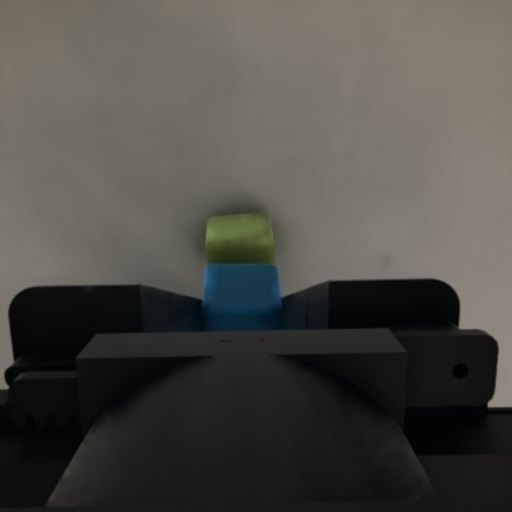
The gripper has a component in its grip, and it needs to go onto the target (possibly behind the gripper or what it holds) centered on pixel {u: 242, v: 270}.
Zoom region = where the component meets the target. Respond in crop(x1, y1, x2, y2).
crop(160, 210, 300, 350)
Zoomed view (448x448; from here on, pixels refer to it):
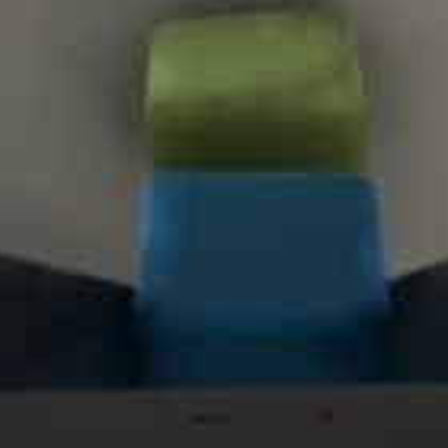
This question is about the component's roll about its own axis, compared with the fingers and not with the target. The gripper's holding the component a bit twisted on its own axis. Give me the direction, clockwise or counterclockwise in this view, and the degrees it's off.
Clockwise, 2°
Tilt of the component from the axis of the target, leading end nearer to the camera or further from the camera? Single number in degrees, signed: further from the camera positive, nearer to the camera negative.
-5
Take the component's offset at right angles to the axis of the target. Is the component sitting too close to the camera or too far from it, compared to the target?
Too far
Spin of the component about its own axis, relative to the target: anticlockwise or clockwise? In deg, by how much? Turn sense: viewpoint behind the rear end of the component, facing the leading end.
6° clockwise
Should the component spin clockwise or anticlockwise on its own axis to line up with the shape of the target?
Anticlockwise
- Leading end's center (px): (261, 253)
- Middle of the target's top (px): (262, 192)
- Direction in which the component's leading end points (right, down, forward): [-0.03, -0.56, 0.83]
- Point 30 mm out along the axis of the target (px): (269, 336)
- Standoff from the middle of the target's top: 11.0 mm
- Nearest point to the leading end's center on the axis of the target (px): (264, 241)
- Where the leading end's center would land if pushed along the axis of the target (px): (259, 205)
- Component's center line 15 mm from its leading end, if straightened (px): (264, 328)
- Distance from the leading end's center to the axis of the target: 1.8 mm
